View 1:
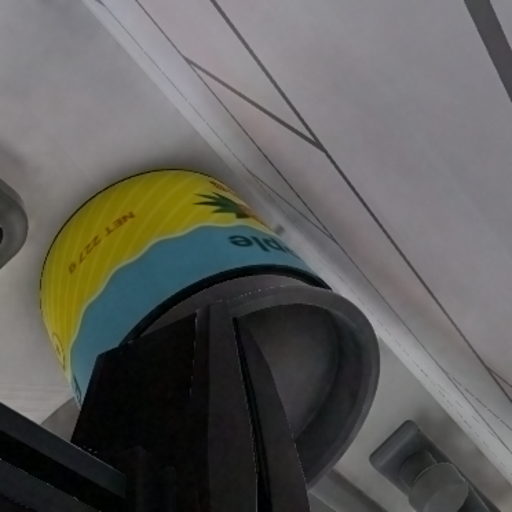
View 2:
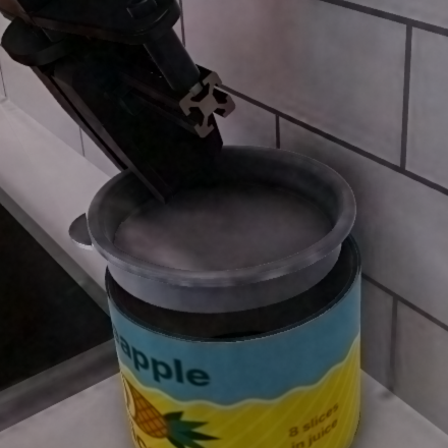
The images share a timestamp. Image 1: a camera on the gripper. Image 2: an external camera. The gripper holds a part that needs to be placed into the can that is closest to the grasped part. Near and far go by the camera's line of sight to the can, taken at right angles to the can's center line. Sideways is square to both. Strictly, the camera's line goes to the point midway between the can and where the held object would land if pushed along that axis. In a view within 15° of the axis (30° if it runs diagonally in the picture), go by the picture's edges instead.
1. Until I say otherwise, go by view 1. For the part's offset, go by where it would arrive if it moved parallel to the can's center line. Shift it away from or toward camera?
Away
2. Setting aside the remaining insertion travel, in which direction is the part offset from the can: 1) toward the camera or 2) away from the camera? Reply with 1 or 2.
1
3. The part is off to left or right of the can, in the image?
Left
